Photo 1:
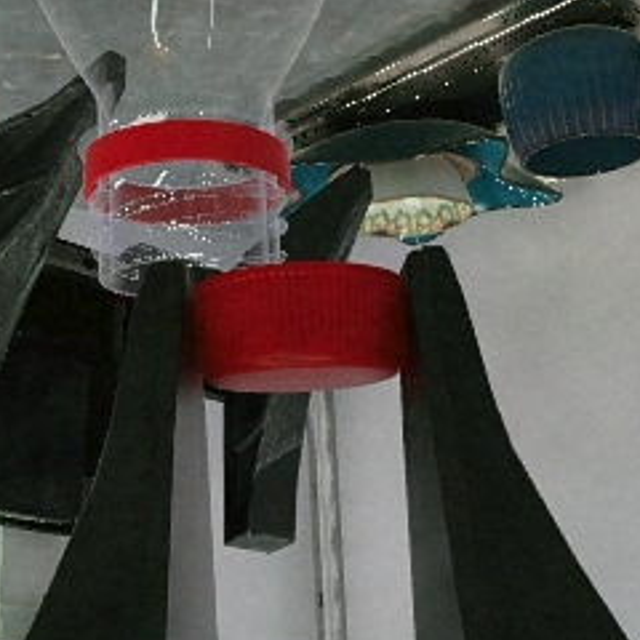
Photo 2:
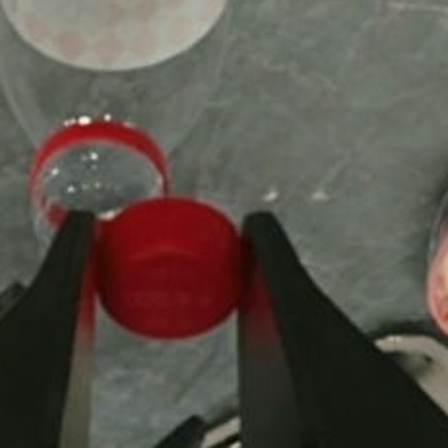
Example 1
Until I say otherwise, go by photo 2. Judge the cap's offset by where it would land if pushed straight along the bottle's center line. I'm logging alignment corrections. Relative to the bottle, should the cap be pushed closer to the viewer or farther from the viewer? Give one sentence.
It should be pushed closer to the viewer.
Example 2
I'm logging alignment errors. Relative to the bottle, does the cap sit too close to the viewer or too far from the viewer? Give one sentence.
It sits too far from the viewer.
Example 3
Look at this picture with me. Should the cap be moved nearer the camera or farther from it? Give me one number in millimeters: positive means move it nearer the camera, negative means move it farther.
+3.8 mm
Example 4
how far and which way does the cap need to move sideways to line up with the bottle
14.3 mm left
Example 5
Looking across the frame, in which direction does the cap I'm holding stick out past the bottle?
To the right.
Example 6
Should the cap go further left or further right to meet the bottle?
left
